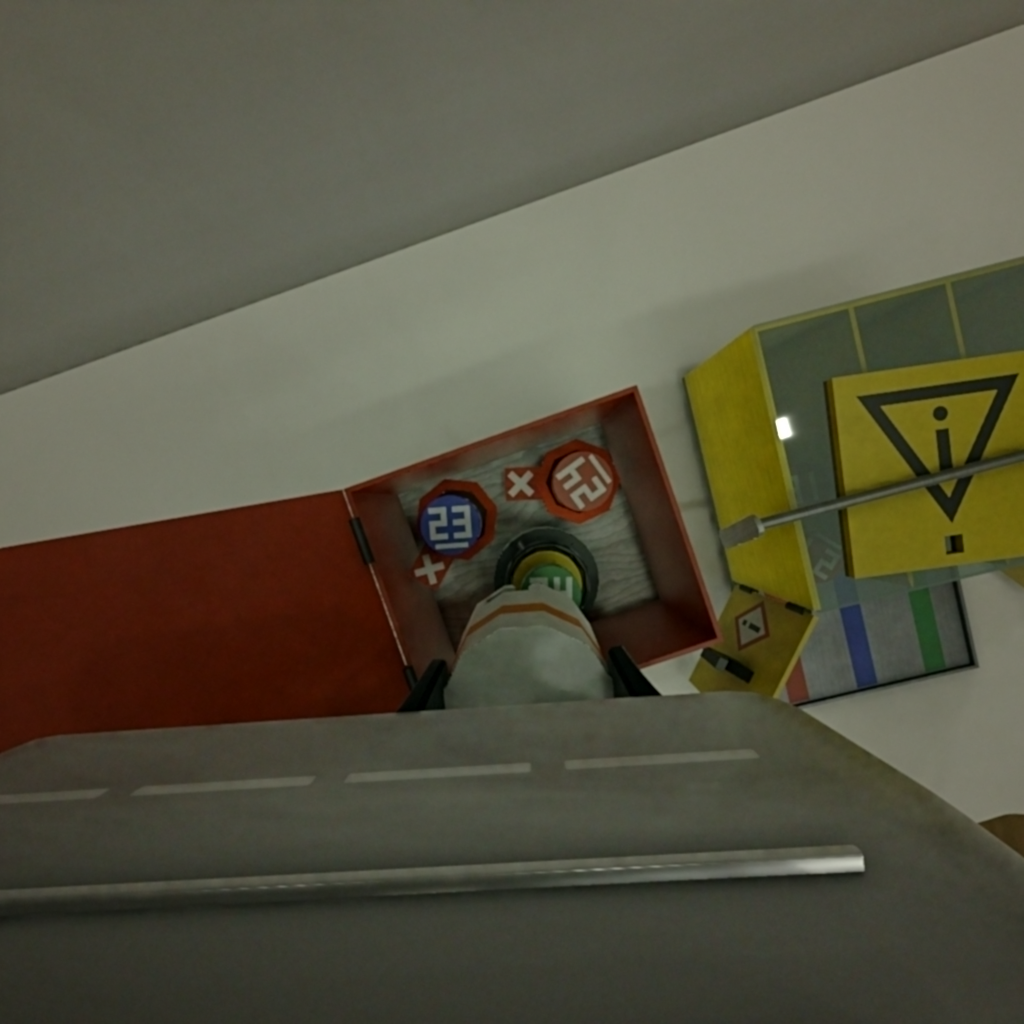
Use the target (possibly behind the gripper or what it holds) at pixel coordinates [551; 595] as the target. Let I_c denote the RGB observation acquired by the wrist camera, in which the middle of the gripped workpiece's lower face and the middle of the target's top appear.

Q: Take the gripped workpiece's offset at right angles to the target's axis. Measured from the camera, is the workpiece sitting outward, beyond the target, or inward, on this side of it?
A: Outward

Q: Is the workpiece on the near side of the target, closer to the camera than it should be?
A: No
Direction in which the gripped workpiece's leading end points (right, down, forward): [0.03, -0.13, 0.99]

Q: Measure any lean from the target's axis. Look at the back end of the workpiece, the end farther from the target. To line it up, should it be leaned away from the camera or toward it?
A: Toward it

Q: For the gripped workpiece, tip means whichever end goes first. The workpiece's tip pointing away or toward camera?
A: toward
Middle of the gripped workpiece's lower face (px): (527, 644)
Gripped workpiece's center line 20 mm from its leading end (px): (528, 666)
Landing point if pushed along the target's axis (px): (526, 631)
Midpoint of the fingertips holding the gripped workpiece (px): (527, 678)
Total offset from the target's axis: 24 mm
